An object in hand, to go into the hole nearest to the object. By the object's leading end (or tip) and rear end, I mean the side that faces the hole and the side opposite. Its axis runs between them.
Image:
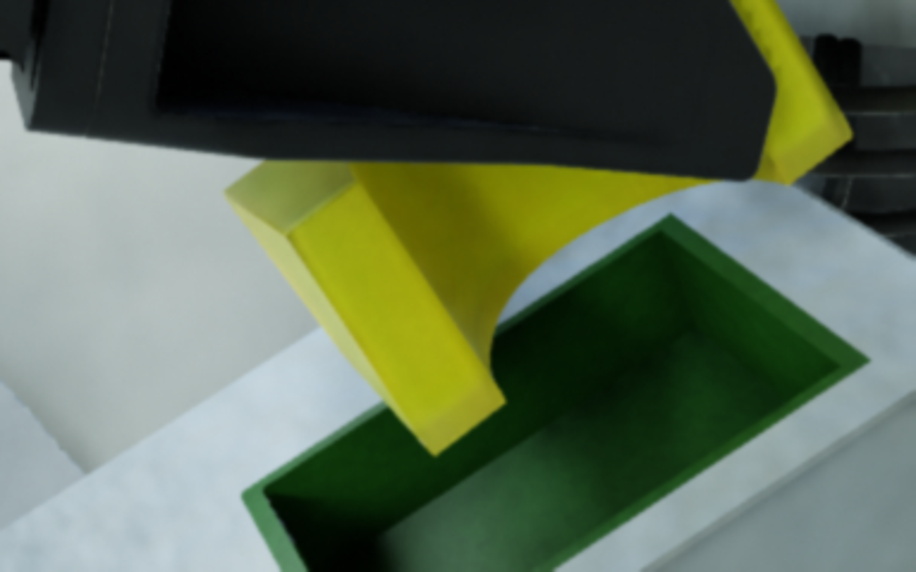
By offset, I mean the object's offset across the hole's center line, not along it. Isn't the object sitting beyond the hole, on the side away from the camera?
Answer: Yes

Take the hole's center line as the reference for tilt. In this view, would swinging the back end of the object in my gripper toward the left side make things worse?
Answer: Yes

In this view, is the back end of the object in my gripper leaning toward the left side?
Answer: Yes

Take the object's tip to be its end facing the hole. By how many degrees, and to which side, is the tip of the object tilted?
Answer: 7.7° to the right

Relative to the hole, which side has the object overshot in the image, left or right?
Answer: Right

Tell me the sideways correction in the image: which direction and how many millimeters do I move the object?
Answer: Left, 14.5 mm

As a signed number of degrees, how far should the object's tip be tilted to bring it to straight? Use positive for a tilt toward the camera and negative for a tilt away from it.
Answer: -13.1°

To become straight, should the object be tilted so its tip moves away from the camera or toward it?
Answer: It should be tilted so its tip moves away from the camera.

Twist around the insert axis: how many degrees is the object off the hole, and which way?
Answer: 2.4°, counterclockwise

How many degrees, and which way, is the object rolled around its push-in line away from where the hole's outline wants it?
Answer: 2.4° counterclockwise.
